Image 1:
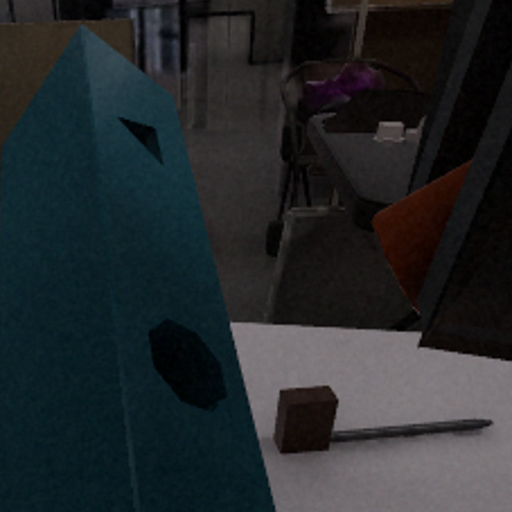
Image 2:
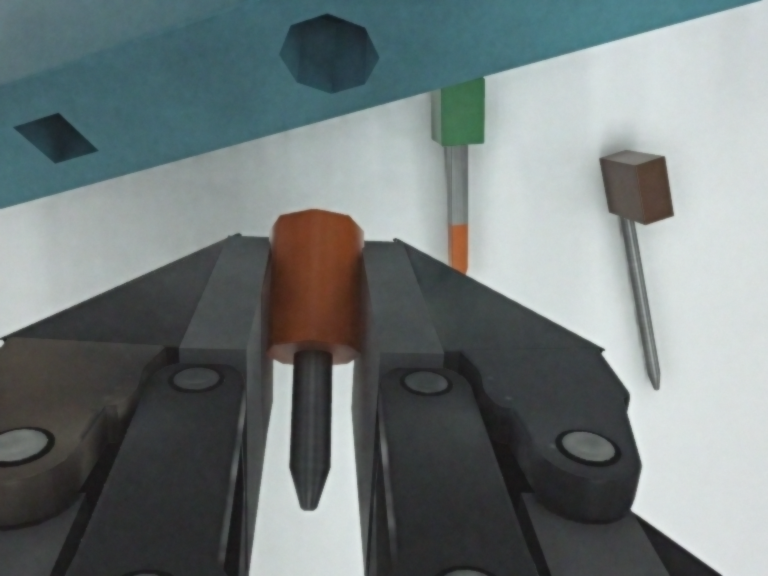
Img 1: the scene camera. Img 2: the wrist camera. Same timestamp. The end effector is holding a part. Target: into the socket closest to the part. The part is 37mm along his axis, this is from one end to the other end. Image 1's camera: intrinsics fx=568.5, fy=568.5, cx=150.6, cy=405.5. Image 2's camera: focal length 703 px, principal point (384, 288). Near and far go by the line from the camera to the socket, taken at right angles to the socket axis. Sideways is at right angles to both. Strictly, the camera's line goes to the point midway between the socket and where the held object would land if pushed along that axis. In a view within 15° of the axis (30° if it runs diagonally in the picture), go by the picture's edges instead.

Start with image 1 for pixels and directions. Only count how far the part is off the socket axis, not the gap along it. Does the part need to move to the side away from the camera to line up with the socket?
No
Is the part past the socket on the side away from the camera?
Yes
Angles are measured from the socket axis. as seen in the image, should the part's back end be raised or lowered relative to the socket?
it should be raised.
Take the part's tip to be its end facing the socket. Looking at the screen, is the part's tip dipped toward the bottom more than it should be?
No
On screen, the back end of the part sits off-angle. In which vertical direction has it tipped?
Down
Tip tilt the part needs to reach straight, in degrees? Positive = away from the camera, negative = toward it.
+6°
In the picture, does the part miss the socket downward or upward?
It misses downward in the picture.
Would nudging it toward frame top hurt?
No
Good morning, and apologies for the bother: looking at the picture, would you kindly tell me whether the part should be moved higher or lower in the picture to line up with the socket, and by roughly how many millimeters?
Higher, by 4.9 mm
